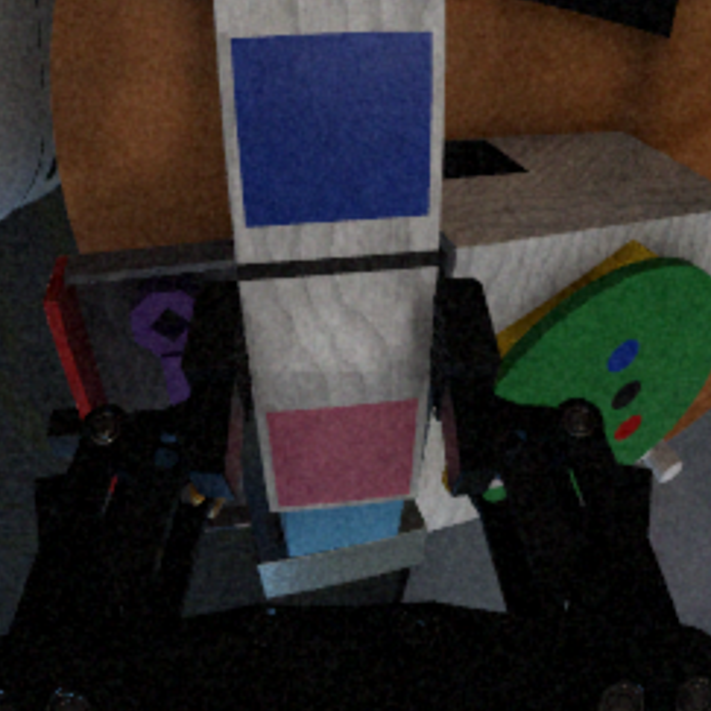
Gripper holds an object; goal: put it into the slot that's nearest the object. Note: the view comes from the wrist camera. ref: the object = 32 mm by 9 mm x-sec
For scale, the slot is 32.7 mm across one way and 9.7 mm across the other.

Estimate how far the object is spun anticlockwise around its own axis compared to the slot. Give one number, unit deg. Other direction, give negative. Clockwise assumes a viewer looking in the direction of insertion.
-8.1
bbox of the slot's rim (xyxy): [273, 492, 389, 540]
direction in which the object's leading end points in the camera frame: [0.03, 0.92, 0.39]
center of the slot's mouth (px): x=331, y=516
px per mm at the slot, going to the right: 3.4
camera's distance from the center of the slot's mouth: 17.7 cm
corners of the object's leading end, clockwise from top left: x=269, y=482, x=409, y=469, x=418, y=498, x=270, y=513

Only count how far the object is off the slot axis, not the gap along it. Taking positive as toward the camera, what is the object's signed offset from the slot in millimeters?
+20.1 mm

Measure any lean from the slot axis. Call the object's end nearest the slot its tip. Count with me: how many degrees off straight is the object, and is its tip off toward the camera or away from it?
4.4 degrees, toward the camera.

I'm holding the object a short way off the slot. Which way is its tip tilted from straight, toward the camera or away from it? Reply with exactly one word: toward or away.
toward
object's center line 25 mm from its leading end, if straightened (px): x=341, y=416
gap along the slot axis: 41.2 mm
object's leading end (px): x=342, y=491
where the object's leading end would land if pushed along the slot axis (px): x=343, y=575

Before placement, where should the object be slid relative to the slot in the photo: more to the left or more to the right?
It should be slid more to the left.

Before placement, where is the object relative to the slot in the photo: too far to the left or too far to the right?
It's too far to the right.
